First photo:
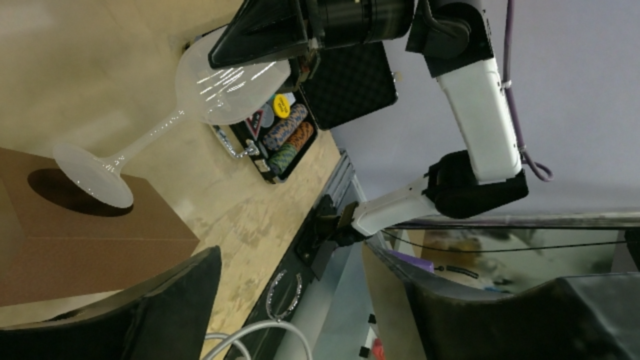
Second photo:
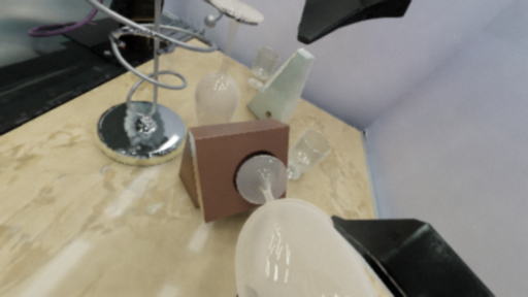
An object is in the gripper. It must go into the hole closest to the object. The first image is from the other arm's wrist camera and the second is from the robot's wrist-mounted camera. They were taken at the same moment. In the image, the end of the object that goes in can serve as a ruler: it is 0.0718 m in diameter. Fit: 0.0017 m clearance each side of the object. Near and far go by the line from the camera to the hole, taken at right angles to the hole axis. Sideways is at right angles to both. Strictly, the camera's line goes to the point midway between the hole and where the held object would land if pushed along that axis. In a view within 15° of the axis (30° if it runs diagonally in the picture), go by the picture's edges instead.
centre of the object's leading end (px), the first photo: (95, 177)
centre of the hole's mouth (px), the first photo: (86, 192)
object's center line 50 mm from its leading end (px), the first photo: (143, 141)
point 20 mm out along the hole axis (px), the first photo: (97, 172)
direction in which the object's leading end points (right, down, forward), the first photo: [-0.75, 0.65, -0.16]
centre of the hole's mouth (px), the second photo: (257, 175)
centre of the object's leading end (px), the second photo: (262, 179)
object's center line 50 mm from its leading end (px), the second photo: (268, 196)
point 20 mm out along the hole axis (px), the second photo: (264, 181)
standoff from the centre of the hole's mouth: 15.2 mm
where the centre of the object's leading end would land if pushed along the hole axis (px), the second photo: (257, 174)
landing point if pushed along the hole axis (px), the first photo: (86, 192)
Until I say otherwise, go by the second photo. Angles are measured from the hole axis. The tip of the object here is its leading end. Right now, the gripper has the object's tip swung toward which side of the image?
Right
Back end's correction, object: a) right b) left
a
